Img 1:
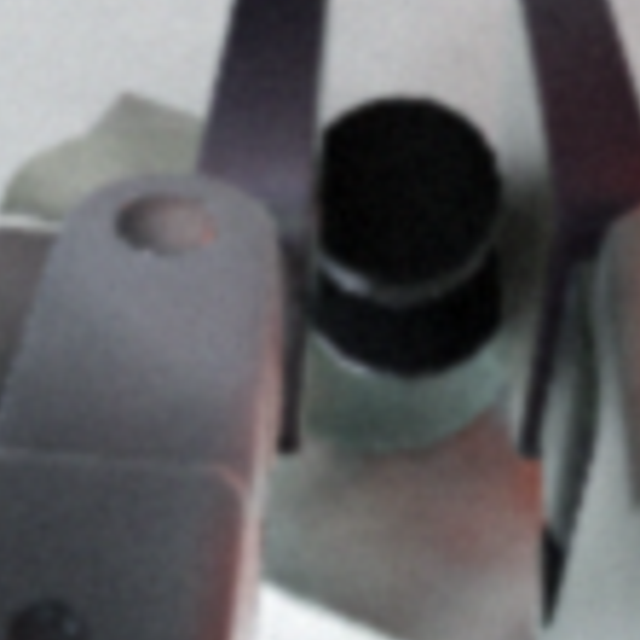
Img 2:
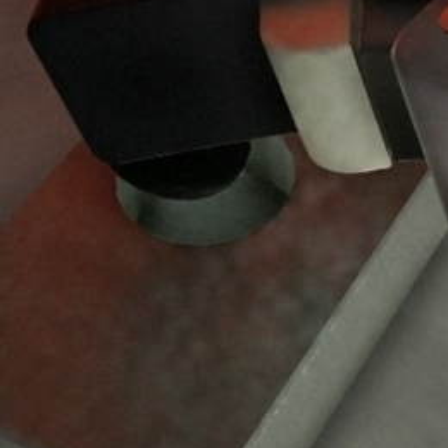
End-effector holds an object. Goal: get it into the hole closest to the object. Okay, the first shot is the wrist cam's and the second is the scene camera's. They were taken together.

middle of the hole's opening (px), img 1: (387, 342)
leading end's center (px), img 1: (407, 279)
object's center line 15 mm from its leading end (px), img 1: (402, 218)
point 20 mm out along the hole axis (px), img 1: (366, 198)
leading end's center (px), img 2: (172, 145)
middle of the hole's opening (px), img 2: (206, 175)
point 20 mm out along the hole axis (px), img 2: (186, 70)
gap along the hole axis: 3.8 mm
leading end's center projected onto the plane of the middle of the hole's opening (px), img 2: (176, 164)
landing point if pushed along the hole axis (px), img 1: (410, 304)
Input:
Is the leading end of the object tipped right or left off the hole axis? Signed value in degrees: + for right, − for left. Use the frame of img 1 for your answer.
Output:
0
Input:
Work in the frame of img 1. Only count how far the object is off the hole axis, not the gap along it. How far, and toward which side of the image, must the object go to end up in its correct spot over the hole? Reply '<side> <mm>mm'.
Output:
left 2.5mm
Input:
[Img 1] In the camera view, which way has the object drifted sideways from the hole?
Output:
To the right
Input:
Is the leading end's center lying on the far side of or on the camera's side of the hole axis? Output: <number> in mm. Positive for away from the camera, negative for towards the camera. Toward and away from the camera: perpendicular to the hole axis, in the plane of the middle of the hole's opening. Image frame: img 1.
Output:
3.9
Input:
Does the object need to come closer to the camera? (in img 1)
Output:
Yes.
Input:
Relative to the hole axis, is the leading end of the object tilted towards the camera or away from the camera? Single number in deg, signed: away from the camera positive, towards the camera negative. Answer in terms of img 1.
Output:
19
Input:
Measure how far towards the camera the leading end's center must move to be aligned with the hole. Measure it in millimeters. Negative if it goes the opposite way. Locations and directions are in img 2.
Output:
3.0
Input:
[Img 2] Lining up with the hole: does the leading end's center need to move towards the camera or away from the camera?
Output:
towards
